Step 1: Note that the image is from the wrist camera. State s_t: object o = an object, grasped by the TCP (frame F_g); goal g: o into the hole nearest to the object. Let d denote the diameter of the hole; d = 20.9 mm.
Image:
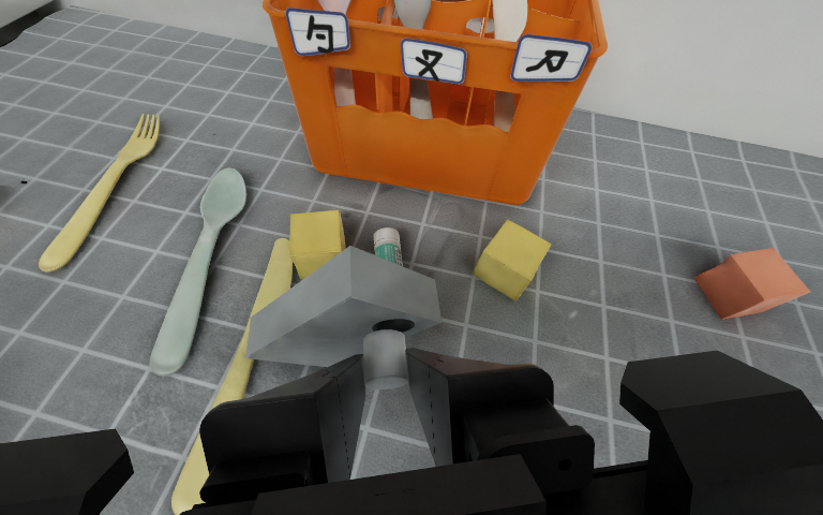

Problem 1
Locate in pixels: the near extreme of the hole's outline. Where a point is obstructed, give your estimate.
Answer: [393, 319]
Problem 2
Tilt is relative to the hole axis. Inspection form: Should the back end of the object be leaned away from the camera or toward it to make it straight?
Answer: The back end should be leaned 6° away from the camera.
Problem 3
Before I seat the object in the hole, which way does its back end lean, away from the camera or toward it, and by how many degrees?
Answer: Toward the camera, by 6 degrees.
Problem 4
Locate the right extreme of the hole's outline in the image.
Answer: [415, 324]
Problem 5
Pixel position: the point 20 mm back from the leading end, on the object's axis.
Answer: [386, 380]
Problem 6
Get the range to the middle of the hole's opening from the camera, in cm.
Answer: 16.8 cm
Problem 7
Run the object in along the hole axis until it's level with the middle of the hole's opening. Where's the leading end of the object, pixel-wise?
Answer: [383, 327]
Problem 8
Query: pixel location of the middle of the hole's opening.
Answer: [393, 326]
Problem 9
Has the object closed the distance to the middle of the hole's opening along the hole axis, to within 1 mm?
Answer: no
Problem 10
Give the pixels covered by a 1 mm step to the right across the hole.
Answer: 2.1
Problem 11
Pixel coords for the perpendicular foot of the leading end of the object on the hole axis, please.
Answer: [394, 337]
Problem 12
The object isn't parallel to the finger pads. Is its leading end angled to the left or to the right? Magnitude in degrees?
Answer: right, 2°
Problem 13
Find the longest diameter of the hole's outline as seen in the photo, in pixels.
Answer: 43 px
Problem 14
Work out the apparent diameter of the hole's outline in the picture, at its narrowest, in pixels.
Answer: 14 px
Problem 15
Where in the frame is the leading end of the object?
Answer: [384, 338]
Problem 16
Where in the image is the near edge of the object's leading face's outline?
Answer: [383, 329]
